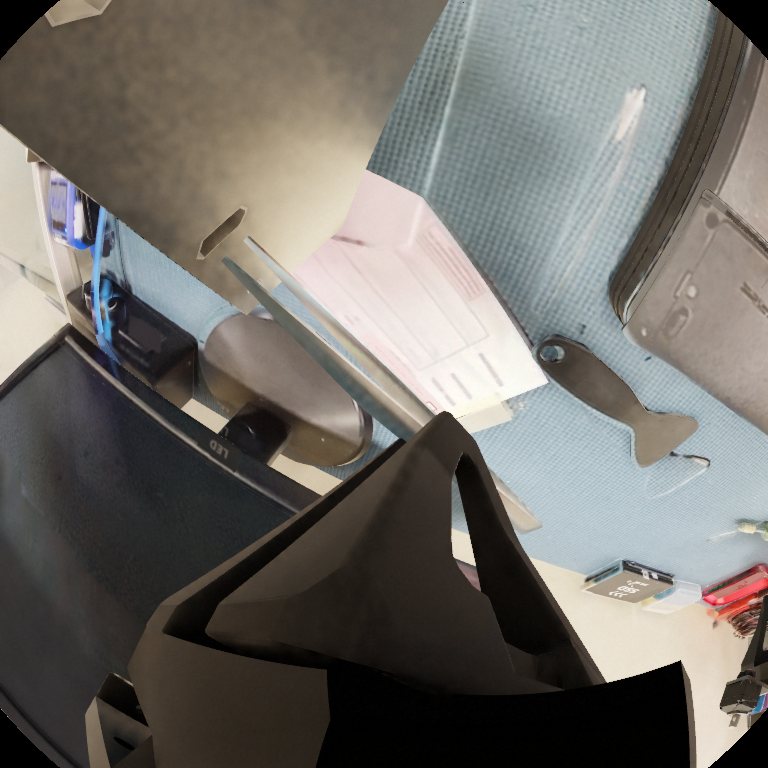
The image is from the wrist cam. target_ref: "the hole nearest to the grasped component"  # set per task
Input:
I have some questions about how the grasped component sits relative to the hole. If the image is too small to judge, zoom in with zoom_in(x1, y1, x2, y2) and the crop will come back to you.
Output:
zoom_in(150, 180, 330, 360)
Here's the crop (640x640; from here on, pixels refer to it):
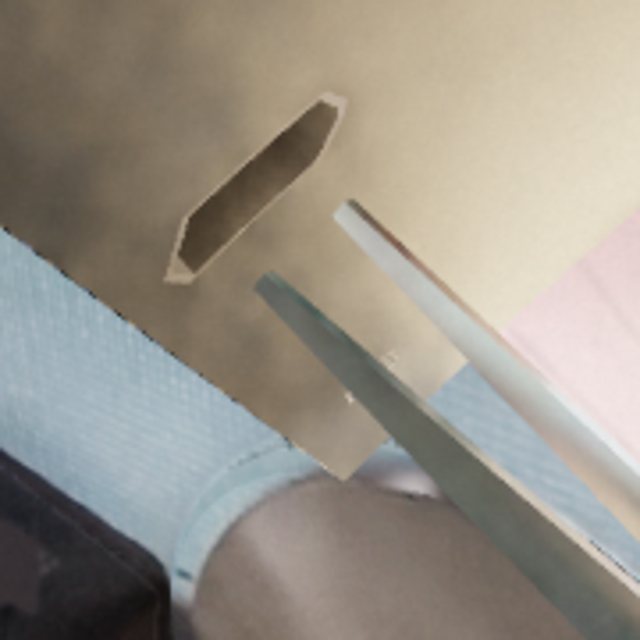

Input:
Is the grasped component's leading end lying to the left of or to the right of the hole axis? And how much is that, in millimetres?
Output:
0.2 mm left

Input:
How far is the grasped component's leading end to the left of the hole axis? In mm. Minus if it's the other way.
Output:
0.2

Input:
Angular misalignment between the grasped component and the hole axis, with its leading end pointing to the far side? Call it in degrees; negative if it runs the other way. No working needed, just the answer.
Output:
-3.1

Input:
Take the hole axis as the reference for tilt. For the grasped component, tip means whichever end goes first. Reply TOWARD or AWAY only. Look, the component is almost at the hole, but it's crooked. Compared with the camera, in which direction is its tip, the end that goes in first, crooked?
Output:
TOWARD

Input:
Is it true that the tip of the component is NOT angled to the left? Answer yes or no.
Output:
no

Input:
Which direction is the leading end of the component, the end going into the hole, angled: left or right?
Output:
left

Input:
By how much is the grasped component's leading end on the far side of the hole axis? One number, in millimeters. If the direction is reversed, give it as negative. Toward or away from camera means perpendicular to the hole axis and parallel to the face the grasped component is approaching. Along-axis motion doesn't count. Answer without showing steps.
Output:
0.3

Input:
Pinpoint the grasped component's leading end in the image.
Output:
(299, 240)

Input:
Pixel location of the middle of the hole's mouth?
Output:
(253, 188)

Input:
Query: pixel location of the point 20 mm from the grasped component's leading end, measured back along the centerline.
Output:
(504, 435)

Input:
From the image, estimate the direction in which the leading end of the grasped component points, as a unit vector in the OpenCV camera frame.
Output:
[-0.69, -0.66, -0.29]

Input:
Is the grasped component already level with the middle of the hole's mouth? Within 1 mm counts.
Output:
No

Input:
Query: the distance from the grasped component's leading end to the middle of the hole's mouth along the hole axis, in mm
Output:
5.3

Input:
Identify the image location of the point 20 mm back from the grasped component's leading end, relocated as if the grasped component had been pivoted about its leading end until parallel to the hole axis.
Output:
(495, 442)

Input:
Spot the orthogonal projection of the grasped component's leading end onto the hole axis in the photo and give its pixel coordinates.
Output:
(300, 237)

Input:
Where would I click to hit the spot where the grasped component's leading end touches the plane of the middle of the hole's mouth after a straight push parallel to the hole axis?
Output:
(252, 191)
